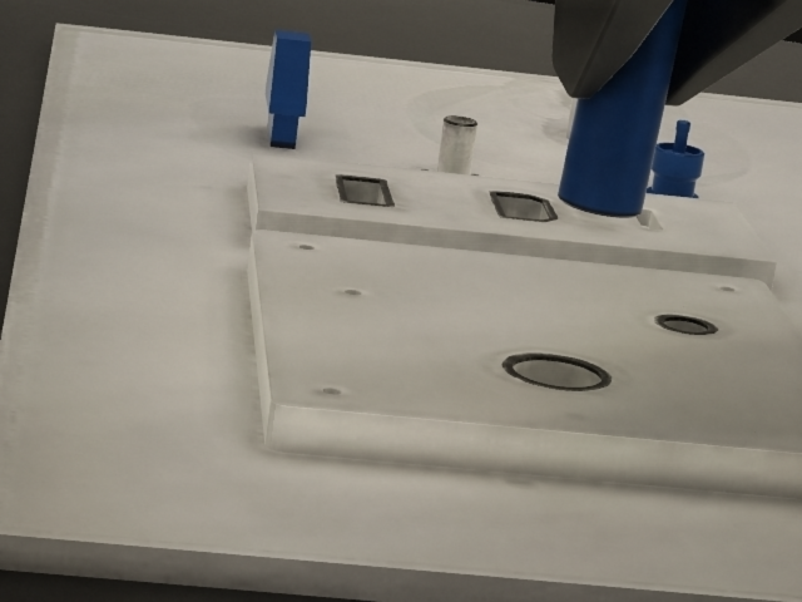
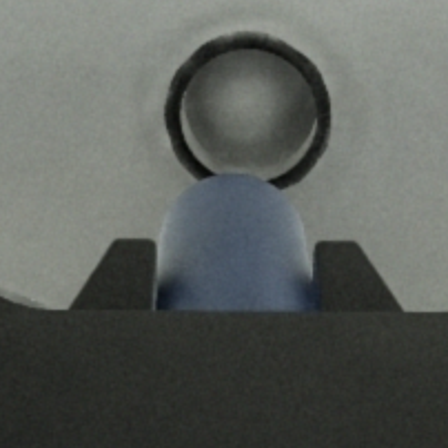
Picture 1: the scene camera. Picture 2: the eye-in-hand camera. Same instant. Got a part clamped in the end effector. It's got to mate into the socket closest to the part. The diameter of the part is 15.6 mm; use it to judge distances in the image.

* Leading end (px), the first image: (599, 205)
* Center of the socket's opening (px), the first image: (557, 371)
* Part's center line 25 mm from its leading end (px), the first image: (627, 72)
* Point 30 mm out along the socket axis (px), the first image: (580, 218)
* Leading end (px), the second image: (232, 242)
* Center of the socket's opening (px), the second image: (248, 117)
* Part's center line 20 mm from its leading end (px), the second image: (234, 301)
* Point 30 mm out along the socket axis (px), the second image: (237, 177)
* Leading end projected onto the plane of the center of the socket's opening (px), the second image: (245, 165)
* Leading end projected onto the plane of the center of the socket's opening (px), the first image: (572, 382)
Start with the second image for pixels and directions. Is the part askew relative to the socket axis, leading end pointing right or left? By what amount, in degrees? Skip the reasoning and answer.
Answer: Left, 3°
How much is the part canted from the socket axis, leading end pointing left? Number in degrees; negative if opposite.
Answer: 3
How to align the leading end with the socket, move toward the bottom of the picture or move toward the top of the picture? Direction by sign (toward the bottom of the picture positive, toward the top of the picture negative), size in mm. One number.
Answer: -6.1
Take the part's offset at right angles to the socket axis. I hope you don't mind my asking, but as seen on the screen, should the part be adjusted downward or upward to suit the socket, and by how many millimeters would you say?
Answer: Upward, 6.1 mm
